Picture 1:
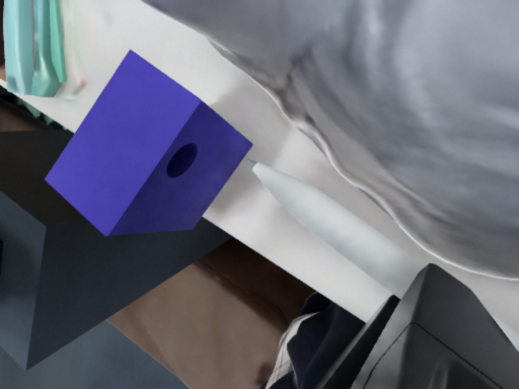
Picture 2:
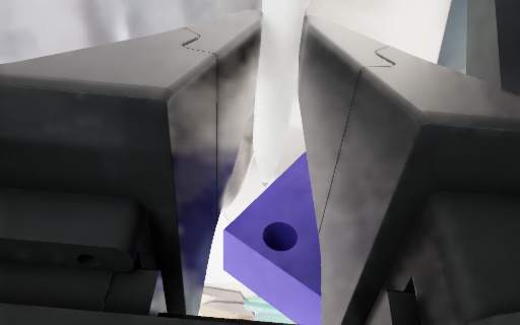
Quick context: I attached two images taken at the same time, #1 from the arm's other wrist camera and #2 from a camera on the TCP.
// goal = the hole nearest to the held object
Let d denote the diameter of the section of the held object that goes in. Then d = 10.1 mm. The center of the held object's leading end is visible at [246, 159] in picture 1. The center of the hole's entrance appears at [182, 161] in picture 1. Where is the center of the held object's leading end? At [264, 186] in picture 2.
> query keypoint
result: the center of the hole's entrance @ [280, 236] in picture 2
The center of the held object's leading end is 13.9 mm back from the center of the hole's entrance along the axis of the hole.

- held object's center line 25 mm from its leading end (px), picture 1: [317, 212]
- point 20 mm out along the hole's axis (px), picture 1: [235, 202]
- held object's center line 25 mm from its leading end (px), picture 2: [270, 131]
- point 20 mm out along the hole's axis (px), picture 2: [285, 198]
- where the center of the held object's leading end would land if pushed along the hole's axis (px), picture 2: [262, 212]
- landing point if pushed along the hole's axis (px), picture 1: [210, 133]

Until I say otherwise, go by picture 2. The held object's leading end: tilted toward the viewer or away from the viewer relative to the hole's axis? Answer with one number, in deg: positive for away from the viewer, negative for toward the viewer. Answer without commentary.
0

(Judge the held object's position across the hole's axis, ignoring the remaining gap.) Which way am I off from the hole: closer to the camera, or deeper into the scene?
Deeper into the scene.

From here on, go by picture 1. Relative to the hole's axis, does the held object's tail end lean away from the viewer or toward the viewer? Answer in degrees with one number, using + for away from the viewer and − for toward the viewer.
0

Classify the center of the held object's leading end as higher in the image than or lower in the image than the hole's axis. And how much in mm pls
11 mm higher
